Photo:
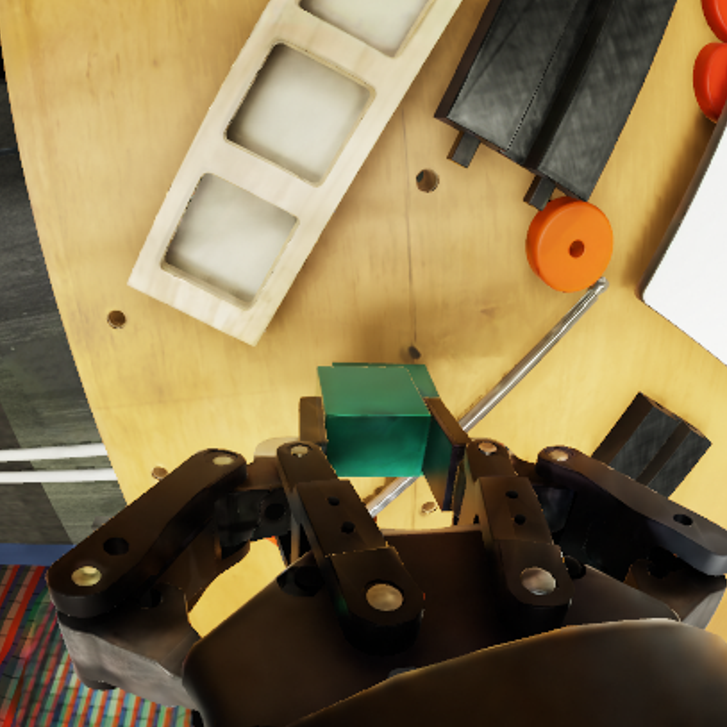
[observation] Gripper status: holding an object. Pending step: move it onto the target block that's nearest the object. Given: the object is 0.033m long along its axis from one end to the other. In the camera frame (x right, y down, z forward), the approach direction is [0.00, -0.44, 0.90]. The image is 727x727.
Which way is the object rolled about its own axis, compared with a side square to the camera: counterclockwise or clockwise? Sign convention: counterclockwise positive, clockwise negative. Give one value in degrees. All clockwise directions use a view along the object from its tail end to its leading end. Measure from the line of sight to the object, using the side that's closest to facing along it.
-15

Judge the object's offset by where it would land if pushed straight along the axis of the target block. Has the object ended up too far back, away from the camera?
No

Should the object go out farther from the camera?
Yes

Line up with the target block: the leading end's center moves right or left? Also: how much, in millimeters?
5 mm right

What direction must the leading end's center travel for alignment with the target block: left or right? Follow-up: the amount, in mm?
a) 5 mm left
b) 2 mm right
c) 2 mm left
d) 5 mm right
d

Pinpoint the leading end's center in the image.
(359, 394)

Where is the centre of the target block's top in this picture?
(385, 441)

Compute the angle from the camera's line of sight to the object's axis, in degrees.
32

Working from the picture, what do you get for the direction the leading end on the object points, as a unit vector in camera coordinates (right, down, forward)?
[0.00, -0.45, 0.89]

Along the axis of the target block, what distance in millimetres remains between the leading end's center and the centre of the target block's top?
0 mm

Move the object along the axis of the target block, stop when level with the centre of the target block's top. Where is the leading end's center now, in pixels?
(359, 394)

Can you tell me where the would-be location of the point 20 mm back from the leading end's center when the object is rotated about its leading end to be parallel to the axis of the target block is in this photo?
(366, 426)
